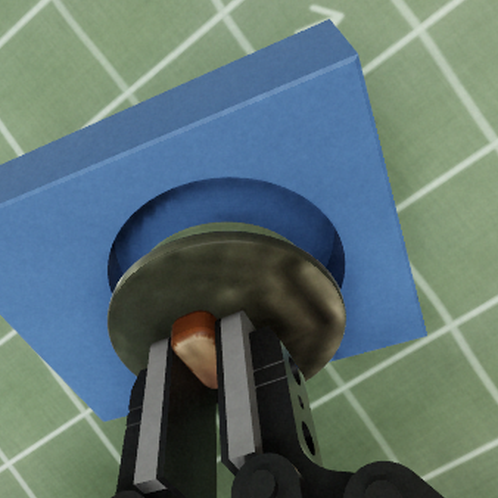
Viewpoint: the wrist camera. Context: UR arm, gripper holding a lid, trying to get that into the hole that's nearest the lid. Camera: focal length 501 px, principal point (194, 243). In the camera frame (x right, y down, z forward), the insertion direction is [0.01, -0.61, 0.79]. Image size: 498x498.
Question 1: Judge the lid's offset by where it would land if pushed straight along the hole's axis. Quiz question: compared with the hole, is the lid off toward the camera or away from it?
Away from it

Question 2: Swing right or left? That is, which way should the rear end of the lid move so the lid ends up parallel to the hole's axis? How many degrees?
0°

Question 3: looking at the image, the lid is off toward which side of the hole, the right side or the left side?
the left side

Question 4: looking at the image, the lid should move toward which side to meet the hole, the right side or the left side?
the right side
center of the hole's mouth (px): (225, 280)
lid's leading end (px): (224, 294)
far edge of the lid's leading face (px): (227, 354)
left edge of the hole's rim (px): (109, 286)
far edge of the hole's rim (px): (230, 356)
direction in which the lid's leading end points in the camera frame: [0.02, -0.61, 0.79]
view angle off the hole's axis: 42°
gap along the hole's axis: 1.4 mm
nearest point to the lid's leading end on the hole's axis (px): (225, 283)
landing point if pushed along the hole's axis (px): (223, 291)
